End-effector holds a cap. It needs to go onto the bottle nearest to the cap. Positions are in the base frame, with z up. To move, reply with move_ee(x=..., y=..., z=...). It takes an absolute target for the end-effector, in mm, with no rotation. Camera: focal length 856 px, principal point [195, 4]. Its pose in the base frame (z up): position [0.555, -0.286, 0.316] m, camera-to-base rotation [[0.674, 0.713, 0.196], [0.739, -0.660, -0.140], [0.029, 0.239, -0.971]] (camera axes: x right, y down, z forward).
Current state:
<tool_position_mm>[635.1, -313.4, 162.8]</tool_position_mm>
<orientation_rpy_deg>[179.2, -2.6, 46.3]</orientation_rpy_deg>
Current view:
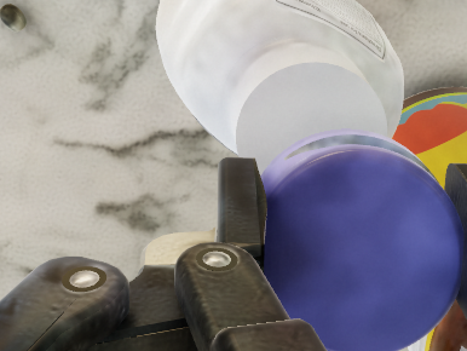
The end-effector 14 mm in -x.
move_ee(x=621.1, y=-313.4, z=162.8)
